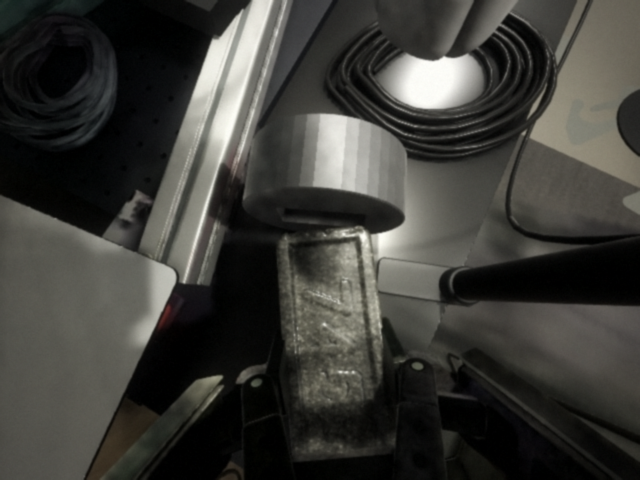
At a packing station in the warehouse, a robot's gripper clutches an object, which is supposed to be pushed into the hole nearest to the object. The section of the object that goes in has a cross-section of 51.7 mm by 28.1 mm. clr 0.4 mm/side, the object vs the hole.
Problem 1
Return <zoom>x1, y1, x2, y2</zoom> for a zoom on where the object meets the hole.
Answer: <zoom>130, 110, 500, 480</zoom>
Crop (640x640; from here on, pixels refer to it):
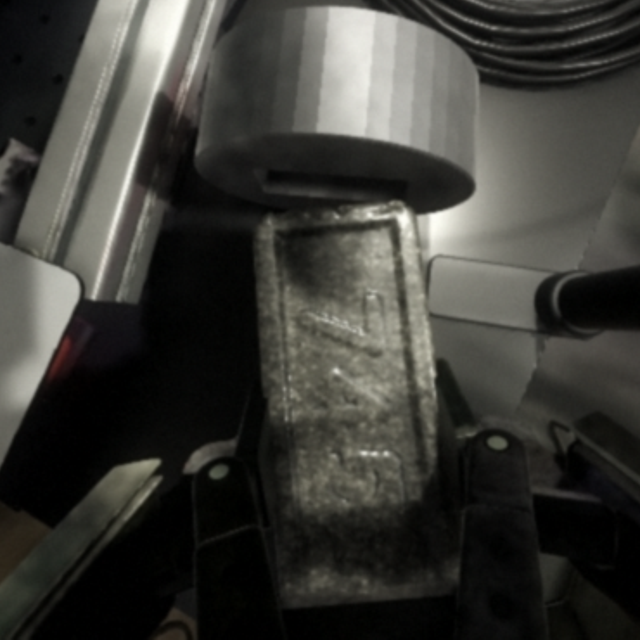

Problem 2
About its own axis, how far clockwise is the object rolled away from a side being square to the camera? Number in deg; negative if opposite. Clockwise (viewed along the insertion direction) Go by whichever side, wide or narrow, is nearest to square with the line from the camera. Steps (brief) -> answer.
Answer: Across its leading end, its midline runs from [267, 219] to [398, 204]
Square to the camera, that would run from [266, 219] to [398, 204]
So it's rolled about 1° anticlockwise
Final answer: -1

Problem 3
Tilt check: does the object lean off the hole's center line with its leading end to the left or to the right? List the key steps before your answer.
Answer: Leading end at [332, 211]
50 mm back along its center line: [349, 367]
If it were straight, that would be at [317, 367]
The difference has a component of 31.3 px to the right
At about 3.21 px/mm, that's 31.3 / 3.21 = 9.8 mm
Its rear end leans asin(9.8 / 50) = 11° that way, so its leading end points to the left
Final answer: left
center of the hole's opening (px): [333, 187]
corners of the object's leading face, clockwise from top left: [258, 210], [402, 193], [394, 213], [273, 227]
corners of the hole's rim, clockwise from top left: [249, 168], [417, 181], [405, 204], [264, 192]
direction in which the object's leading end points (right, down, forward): [-0.10, -0.97, 0.20]
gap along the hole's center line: 8.9 mm
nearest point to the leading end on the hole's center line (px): [331, 213]
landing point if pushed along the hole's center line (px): [335, 186]
